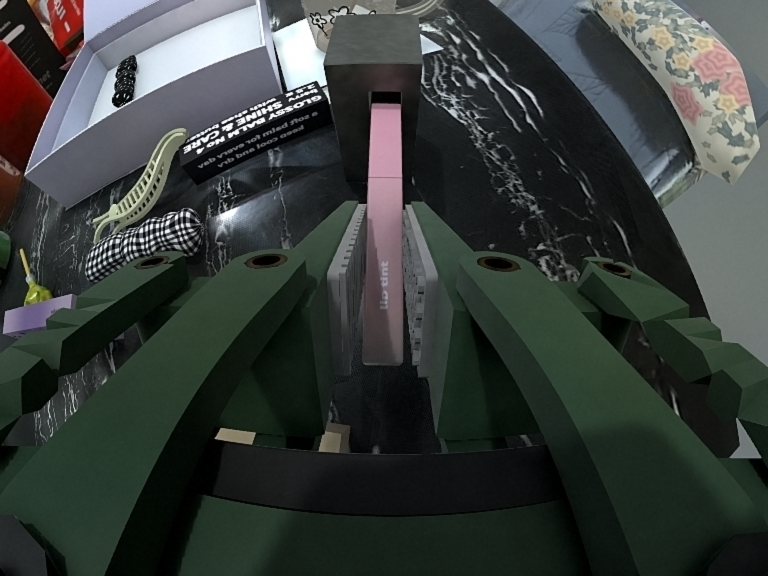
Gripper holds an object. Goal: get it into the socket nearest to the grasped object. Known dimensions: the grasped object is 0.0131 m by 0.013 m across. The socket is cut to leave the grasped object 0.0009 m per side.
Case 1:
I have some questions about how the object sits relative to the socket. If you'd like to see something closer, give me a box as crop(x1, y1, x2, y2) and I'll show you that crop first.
crop(310, 70, 440, 200)
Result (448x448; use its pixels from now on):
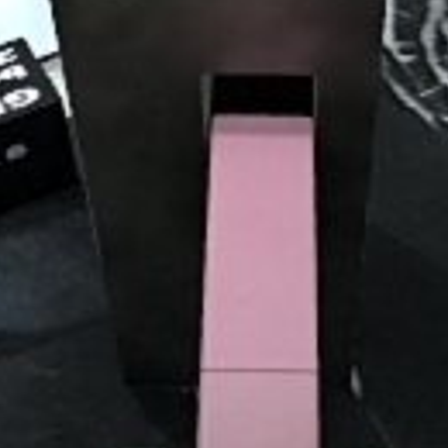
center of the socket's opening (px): (259, 114)
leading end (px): (262, 147)
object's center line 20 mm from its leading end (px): (260, 255)
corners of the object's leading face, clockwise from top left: (212, 112), (313, 114), (308, 180), (214, 178)
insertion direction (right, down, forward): [0.03, -0.96, 0.29]
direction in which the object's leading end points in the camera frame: [0.01, -0.96, 0.28]
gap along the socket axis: 1.6 mm
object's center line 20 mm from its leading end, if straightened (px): (258, 253)
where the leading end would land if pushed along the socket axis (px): (262, 139)

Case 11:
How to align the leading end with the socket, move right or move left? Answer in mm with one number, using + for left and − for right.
0.5

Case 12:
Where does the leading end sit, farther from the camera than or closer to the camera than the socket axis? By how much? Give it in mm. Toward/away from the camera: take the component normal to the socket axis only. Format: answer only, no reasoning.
4.7 mm farther

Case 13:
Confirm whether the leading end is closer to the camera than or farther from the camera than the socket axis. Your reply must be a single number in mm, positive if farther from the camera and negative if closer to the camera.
4.7

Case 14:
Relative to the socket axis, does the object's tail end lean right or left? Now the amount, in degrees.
1° right
